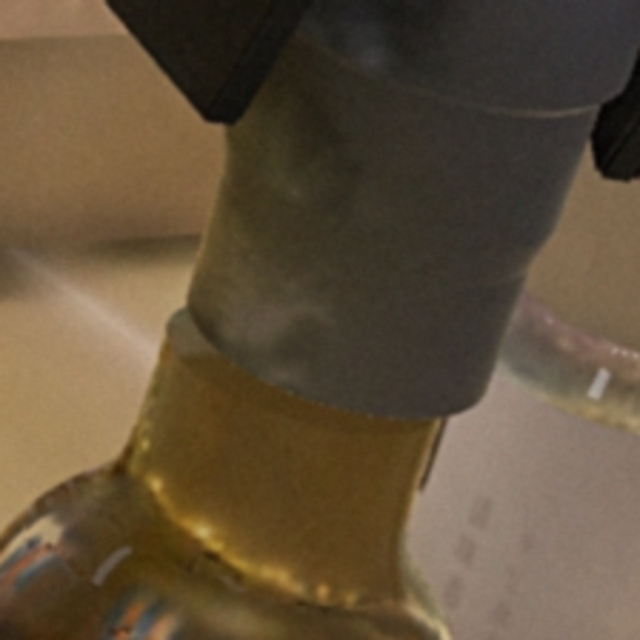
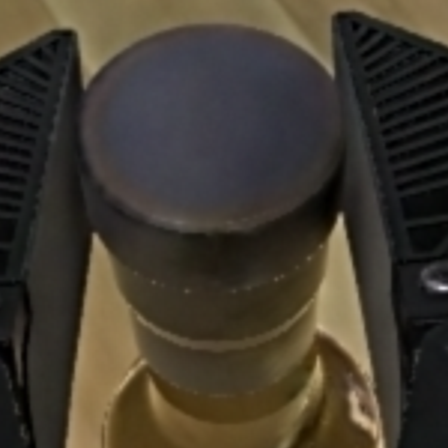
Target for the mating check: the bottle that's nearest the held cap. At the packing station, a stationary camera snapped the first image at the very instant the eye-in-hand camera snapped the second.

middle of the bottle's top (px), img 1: (306, 366)
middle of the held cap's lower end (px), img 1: (336, 345)
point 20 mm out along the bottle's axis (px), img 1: (373, 155)
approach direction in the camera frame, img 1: [-0.29, 0.87, 0.40]
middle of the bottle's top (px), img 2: (231, 346)
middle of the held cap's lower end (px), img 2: (224, 316)
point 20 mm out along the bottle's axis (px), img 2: (223, 274)
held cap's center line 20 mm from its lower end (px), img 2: (216, 237)
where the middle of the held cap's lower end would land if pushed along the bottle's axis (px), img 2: (225, 329)
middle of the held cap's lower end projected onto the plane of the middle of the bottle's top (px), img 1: (324, 383)
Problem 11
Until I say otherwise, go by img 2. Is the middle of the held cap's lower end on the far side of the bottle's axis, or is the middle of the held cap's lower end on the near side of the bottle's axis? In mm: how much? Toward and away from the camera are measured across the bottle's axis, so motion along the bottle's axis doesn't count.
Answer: 3 mm to the far side
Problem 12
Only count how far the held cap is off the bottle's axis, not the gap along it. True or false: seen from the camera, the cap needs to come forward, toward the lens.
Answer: True
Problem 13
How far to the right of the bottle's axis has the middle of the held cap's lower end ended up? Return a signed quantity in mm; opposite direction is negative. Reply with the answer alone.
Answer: -1
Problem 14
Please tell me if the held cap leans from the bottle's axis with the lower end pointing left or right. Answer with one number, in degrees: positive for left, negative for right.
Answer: 1
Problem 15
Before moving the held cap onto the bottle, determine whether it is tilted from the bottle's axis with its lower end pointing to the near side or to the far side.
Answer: near side
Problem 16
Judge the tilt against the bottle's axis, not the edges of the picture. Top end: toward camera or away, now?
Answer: away
